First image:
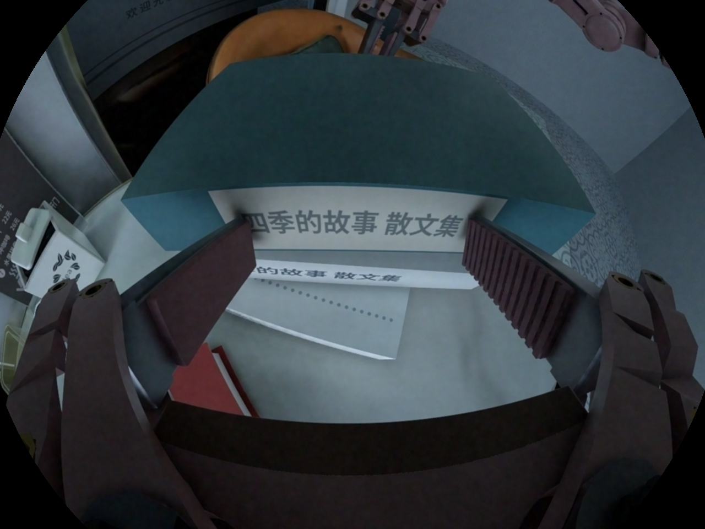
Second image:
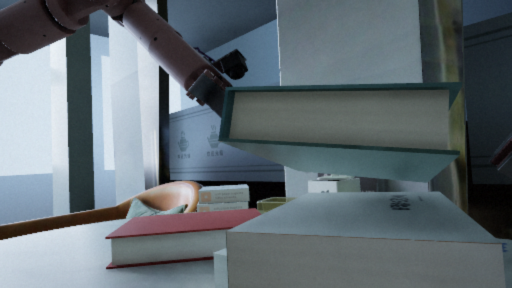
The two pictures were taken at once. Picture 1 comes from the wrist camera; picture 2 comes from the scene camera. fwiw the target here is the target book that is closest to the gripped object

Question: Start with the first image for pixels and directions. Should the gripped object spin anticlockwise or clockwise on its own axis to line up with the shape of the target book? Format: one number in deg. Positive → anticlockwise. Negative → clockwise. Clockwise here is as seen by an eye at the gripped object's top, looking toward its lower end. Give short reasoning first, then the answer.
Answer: Across its lower end, its midline runs from (207, 156) to (509, 166)
Matched to the target book, that would run from (207, 157) to (508, 165)
So it's rolled about 1° clockwise
Answer: 1
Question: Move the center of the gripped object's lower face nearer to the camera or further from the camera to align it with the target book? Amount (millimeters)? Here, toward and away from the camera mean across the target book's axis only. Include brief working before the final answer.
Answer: The first image: lower end at (365, 148), target book at (355, 172)
The second image: lower end at (345, 166), target book at (360, 206)
Let g be the gap along the axis, d the offset away from the first image's camera, and s the offset to the right in the first image
s ≈ 1.2 mm
In the first image it looks 16.5 mm out along the axis: 0.68 g + 0.73 d = 16.5
In the second image it looks 36.7 mm out along the axis: 0.99 g - 0.05 d - 0.14 s = 36.7
Solving: g = 36.7 mm, d = -11.5 mm
Answer: 11.5 mm further
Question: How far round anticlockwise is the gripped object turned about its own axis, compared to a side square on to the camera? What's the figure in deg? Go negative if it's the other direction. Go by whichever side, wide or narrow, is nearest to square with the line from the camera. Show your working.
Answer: Across its lower end, its midline runs from (207, 156) to (509, 166)
Square to the camera, that would run from (213, 146) to (514, 176)
So it's rolled about 6° anticlockwise
Answer: 6
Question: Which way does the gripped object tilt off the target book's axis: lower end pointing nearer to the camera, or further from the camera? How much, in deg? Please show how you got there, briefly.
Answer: If it were straight, the gripped object would be seen about 49° from end-on
It's seen about 54° from end-on
Its top leans 54 - 49 = 5° further from the camera, so its lower end points nearer to the camera
Answer: 5 degrees nearer
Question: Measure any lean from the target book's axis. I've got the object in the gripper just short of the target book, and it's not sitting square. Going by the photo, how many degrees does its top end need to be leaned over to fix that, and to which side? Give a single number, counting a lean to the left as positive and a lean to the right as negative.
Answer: -10°
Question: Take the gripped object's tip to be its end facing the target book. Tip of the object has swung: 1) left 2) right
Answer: 2
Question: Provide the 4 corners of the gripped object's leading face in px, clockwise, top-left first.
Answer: (239, 104), (476, 114), (550, 256), (165, 251)
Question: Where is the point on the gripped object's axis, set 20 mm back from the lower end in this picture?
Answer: (367, 122)
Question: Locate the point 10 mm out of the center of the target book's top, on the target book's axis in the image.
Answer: (358, 163)
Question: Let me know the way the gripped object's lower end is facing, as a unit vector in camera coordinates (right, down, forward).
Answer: [-0.04, 0.47, 0.88]
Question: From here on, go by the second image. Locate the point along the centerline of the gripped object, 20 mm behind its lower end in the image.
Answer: (346, 145)
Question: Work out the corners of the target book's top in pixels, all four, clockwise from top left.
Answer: (225, 231), (308, 192), (439, 191), (503, 243)
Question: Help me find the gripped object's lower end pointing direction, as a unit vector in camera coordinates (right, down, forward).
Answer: [-0.12, 0.98, -0.14]
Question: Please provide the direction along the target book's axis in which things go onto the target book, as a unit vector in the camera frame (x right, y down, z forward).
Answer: [0.05, 1.00, -0.05]
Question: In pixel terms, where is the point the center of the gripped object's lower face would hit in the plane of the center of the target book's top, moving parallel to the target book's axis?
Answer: (347, 205)
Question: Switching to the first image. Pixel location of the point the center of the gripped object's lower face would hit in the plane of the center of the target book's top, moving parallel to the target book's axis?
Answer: (353, 183)
